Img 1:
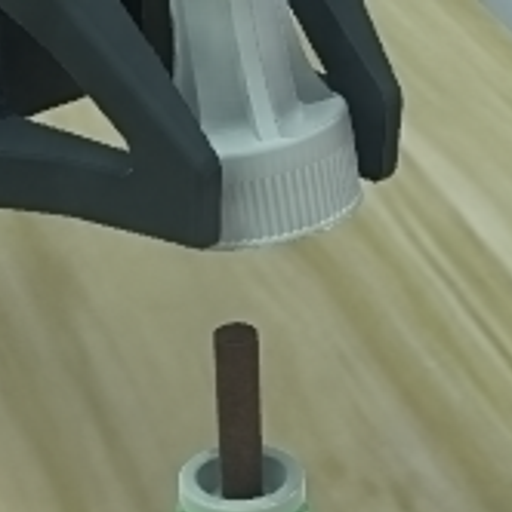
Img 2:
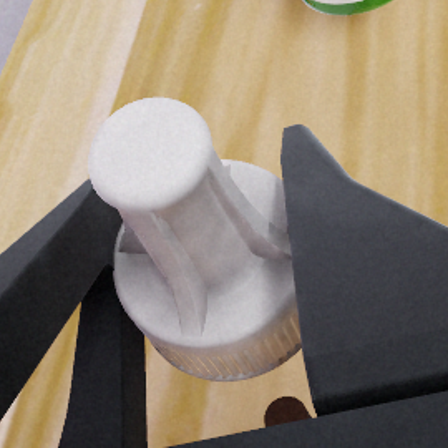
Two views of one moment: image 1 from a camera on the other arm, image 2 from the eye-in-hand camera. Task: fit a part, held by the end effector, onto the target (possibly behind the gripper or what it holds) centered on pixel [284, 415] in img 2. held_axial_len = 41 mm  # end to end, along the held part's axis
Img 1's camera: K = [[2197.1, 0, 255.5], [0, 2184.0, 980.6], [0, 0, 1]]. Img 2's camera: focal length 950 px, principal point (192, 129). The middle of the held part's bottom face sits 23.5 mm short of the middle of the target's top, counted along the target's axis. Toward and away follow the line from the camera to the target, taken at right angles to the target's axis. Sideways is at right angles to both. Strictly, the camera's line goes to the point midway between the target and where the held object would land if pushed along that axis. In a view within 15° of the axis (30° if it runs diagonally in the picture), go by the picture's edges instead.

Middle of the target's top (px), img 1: (235, 332)
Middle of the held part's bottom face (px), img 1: (265, 213)
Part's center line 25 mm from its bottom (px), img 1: (234, 39)
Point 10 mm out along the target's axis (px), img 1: (233, 273)
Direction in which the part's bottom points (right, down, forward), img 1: [0.18, 0.78, 0.60]
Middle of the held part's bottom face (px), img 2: (232, 285)
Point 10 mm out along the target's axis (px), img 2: (265, 387)
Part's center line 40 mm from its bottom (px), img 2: (147, 151)
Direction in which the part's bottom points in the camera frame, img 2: [0.28, 0.53, 0.80]
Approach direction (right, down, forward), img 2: [0.36, 0.64, 0.68]
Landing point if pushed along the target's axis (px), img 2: (278, 360)
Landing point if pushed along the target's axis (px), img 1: (269, 357)
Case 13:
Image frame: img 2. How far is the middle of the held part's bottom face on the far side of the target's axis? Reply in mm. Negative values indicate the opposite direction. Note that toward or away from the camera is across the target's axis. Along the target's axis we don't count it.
9.3
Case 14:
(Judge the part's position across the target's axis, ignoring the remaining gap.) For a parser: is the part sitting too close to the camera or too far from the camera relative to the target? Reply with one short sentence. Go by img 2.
It is too far from the camera.
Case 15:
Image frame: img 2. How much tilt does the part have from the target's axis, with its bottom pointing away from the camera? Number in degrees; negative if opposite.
10.6
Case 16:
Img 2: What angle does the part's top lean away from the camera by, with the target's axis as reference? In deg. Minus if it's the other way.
-10.6
